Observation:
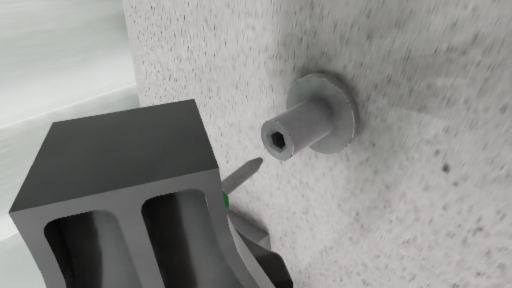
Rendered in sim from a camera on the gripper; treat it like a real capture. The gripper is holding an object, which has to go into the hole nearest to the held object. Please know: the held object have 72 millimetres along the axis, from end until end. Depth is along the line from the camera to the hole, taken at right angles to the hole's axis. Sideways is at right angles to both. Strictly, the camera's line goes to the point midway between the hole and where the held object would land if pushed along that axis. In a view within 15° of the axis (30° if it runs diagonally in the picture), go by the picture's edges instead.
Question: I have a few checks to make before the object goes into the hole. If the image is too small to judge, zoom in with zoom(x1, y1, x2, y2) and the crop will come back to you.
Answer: zoom(210, 90, 320, 200)
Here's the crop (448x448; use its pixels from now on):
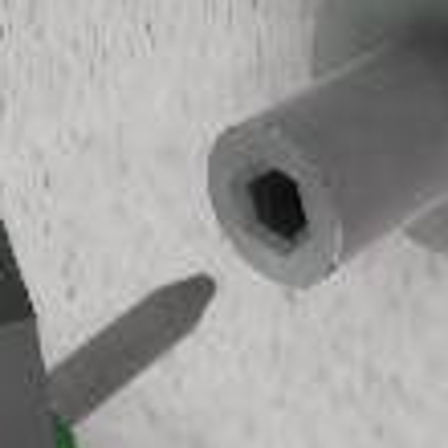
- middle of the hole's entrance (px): (269, 207)
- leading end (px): (208, 283)
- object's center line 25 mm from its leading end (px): (69, 392)
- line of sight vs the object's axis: 52 degrees
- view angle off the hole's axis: 51 degrees
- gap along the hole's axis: 7.5 mm
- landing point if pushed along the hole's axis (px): (249, 257)
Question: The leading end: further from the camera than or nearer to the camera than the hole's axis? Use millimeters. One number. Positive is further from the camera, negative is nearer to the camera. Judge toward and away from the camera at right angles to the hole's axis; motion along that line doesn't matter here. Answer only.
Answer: 8.6
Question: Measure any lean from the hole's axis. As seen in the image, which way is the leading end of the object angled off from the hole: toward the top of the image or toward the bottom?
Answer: top
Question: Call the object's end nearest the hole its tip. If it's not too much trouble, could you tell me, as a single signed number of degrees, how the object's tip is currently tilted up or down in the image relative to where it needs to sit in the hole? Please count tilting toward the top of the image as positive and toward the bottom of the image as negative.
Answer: +5°
